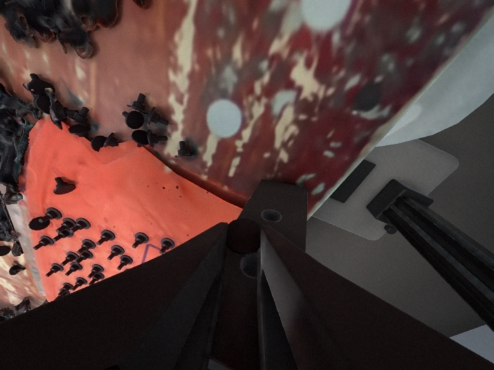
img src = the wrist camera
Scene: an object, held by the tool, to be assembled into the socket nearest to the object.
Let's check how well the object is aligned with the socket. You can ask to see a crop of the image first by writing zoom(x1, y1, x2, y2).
zoom(190, 210, 290, 310)
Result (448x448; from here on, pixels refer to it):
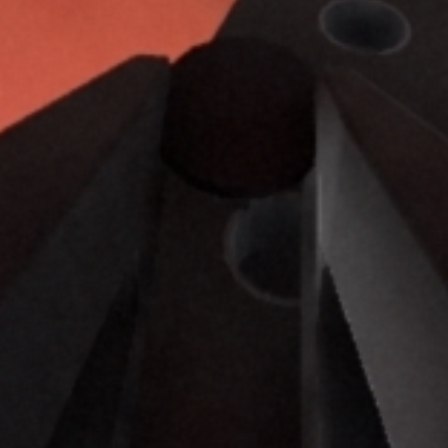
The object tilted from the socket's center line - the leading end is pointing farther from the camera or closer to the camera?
farther
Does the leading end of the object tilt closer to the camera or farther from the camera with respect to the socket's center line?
farther
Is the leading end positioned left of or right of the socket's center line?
left
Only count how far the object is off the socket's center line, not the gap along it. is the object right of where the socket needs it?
no
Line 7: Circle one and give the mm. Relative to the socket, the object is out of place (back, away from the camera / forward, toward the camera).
Forward, toward the camera, 1.8 mm
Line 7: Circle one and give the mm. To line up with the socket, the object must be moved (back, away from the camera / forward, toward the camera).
Back, away from the camera, 1.8 mm
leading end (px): [233, 191]
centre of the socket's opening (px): [288, 244]
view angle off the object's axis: 29°
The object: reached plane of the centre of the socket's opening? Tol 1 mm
no
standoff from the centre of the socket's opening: 8.3 mm
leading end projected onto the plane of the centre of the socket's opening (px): [228, 252]
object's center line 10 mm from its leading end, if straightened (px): [240, 107]
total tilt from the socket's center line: 12°
